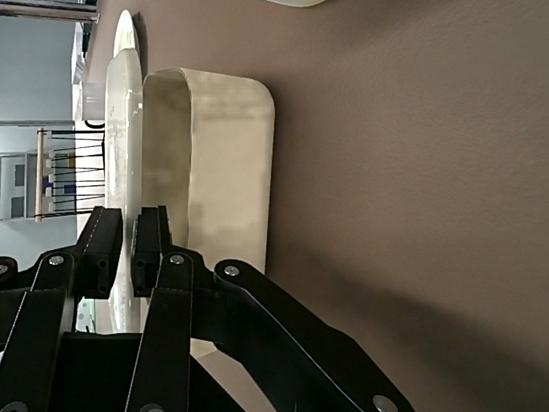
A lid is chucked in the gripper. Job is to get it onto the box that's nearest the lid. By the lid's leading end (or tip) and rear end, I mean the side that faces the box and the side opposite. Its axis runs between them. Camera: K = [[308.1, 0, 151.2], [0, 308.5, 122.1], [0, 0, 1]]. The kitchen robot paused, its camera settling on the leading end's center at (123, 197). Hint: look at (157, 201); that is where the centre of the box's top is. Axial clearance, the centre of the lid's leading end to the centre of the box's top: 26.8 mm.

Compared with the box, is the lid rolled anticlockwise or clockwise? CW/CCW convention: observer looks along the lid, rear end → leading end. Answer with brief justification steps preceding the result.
Across its leading end, its midline runs from (122, 331) to (124, 54)
Matched to the box, that would run from (121, 328) to (125, 54)
So it's rolled about 2° anticlockwise
=> anticlockwise
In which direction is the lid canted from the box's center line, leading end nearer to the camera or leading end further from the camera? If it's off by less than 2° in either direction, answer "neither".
nearer
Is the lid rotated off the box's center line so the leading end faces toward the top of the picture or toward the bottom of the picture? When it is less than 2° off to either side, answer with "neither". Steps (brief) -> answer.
Leading end at (123, 197)
10 mm back along its center line: (109, 198)
If it were straight, that would be at (109, 198)
The difference has a component of 0.2 px toward the top of the picture
At about 1.47 px/mm, that's 0.2 / 1.47 = 0.1 mm
Its rear end leans asin(0.1 / 10) = 1° that way, so its leading end points toward the bottom of the picture
=> neither
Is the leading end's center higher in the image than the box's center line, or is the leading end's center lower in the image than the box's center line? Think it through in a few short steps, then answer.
Leading end at (123, 197), box at (157, 201)
Gap along the axis ≈ 26.8 mm
Pushed straight on, it lands at (159, 194)
Its miss has a component of 6.5 px toward the top of the picture
Scale that way ≈ 1.39 px/mm
Offset = 6.5 / 1.39 = 4.7 mm
=> higher
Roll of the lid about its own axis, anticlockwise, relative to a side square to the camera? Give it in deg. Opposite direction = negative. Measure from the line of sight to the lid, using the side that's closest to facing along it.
-18
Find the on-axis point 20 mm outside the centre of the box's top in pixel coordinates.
(131, 203)
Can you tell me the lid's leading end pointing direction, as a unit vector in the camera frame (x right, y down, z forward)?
[0.97, 0.00, 0.24]
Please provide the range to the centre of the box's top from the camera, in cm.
23.8 cm
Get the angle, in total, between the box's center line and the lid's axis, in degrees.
3°
